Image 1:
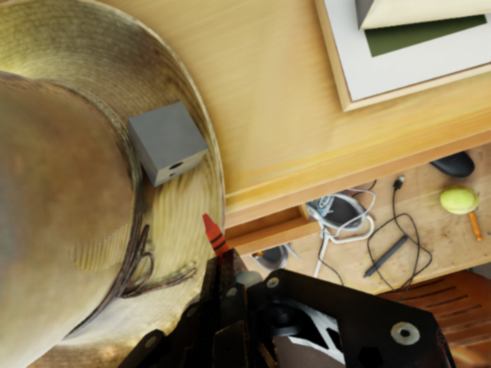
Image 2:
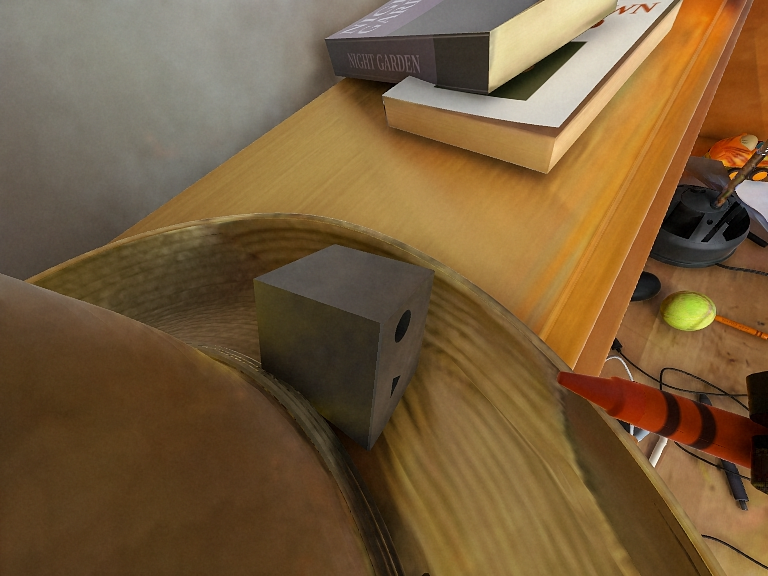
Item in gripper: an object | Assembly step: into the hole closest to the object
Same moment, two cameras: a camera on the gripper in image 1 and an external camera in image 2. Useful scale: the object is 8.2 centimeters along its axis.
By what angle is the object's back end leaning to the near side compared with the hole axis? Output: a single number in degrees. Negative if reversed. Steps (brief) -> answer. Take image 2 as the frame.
If it were straight, the object would be seen about 100° from end-on
It's seen about 95° from end-on
Its back end leans 100 - 95 = 5° to the near side, so its leading end points to the far side
Final answer: 5

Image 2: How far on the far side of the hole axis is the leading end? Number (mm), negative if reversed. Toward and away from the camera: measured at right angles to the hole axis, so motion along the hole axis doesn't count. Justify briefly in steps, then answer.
Image 2: leading end at (557, 376), hole at (403, 326)
Image 1: leading end at (204, 213), hole at (176, 165)
Let g be the gap along the axis, d the offset away from image 2's camera, and s the offset downward in image 2
s ≈ -0.4 mm
In image 2 it looks 33.3 mm out along the axis: 0.96 g + 0.27 d = 33.3
In image 1 it looks -0.1 mm across the axis (right is positive): 0.65 d - 0.76 s = -0.1
Solving: g = 34.9 mm, d = -0.6 mm
Final answer: -0.6

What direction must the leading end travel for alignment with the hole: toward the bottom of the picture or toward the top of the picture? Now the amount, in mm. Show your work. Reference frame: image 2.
Leading end at (557, 376), hole at (403, 326)
Gap along the axis ≈ 34.8 mm
Pushed straight in, it lands at (403, 324)
Its miss has a component of 1.7 px toward the top of the picture
Scale that way ≈ 4.08 px/mm
Offset = 1.7 / 4.08 = 0.4 mm
Final answer: down, 0.4 mm
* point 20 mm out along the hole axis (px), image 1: (192, 193)
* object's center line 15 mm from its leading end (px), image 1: (214, 235)
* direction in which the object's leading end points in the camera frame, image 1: [-0.46, -0.88, 0.11]
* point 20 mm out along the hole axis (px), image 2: (484, 353)
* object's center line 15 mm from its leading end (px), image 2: (646, 407)
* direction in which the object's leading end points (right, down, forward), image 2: [-0.86, -0.26, 0.45]
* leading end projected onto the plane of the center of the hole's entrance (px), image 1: (176, 165)

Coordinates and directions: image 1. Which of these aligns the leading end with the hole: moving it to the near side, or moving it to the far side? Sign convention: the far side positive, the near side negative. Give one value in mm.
0.7

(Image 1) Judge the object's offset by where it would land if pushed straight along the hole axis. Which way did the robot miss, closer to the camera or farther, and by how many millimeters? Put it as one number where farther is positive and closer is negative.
-0.7 mm
